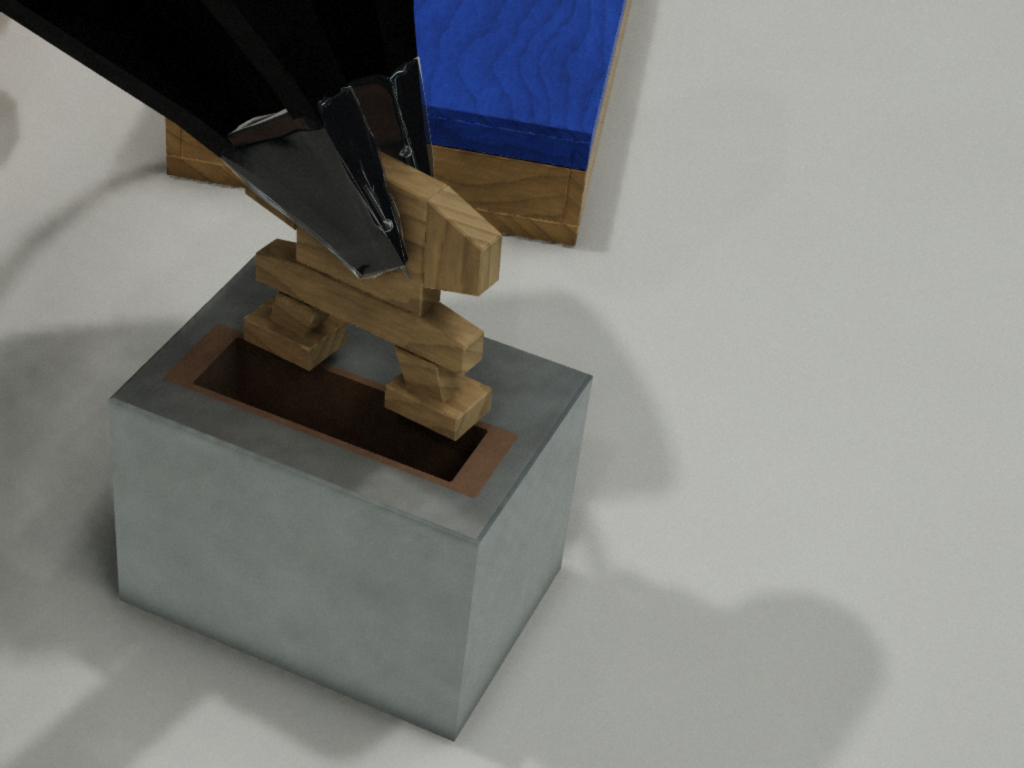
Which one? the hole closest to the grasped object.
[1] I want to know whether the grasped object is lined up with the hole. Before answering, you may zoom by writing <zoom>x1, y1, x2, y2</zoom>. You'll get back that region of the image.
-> <zoom>130, 110, 730, 710</zoom>
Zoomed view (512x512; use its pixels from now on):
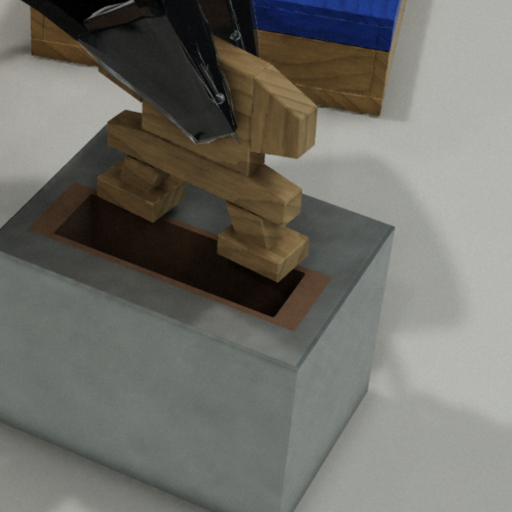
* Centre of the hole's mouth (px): (179, 253)

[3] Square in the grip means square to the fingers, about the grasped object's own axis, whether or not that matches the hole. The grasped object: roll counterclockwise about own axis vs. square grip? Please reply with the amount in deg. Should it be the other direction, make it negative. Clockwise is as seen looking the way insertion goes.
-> 1
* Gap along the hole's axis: 3.4 mm

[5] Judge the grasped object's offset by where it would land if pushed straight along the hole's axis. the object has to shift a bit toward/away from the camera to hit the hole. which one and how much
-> toward, 5.0 mm
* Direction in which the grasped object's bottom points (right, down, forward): [-0.07, 0.78, 0.62]
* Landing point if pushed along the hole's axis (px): (199, 238)

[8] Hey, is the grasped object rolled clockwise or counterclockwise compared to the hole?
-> Clockwise

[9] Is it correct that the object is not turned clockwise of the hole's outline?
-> No

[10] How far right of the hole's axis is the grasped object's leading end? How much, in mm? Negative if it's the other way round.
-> 4.0

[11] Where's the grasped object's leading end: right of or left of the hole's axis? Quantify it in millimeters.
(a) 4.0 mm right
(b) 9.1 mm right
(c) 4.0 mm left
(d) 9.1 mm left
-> a

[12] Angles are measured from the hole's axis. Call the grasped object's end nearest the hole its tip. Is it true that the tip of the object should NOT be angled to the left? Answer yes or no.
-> no

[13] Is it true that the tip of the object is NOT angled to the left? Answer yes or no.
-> yes
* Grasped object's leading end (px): (200, 225)

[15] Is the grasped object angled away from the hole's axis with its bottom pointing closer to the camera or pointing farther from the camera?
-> Closer

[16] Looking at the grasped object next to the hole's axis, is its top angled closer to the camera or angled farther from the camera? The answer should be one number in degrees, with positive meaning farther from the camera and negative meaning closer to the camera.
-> 2
